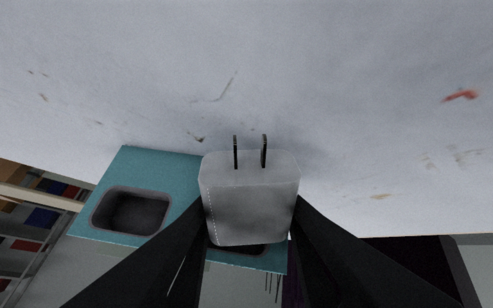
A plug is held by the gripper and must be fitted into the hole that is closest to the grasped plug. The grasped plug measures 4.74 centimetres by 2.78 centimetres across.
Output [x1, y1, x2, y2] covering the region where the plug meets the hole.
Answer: [150, 110, 340, 300]
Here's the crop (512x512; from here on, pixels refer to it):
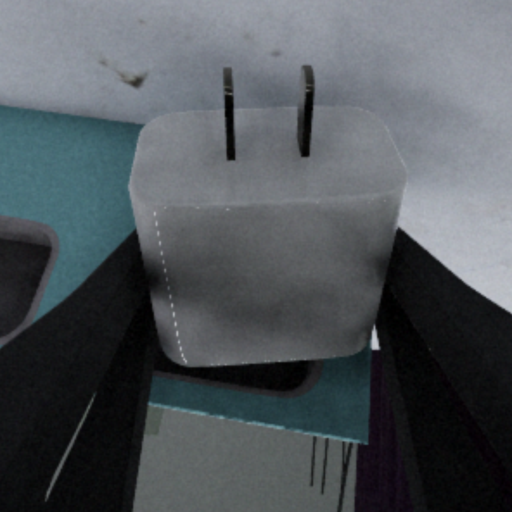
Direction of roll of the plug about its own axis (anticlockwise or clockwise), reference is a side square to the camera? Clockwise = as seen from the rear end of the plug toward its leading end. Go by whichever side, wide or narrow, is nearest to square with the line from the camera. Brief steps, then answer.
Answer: Across its leading end, its midline runs from (164, 316) to (362, 303)
Square to the camera, that would run from (165, 307) to (364, 311)
So it's rolled about 5° anticlockwise
So: Anticlockwise
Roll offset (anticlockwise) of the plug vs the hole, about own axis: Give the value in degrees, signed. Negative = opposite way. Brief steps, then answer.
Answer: Across its leading end, its midline runs from (164, 316) to (362, 303)
Matched to the hole, that would run from (168, 296) to (365, 323)
So it's rolled about 13° anticlockwise
So: 13
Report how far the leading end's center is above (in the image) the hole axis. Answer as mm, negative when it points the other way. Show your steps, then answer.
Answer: Leading end at (264, 309), hole at (219, 313)
Gap along the axis ≈ 7.1 mm
Pushed straight in, it lands at (264, 315)
Its miss has a component of 2.3 px toward the bottom of the picture
Scale that way ≈ 4.25 px/mm
Offset = 2.3 / 4.25 = 0.5 mm
So: -0.5
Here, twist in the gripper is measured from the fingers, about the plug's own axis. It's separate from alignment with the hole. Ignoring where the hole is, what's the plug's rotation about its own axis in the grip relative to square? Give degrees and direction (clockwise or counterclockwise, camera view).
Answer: 3° counterclockwise
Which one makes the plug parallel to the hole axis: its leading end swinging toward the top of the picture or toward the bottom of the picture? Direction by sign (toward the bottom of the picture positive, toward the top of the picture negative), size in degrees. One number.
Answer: -23
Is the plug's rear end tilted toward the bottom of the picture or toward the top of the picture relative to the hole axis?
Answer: Up
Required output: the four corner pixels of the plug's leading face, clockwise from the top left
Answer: (169, 268), (350, 258), (377, 358), (159, 373)
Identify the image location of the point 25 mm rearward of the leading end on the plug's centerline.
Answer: (265, 237)
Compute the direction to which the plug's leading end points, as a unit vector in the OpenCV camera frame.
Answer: [0.00, 0.82, 0.57]
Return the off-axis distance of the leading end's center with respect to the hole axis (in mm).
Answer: 11.3 mm
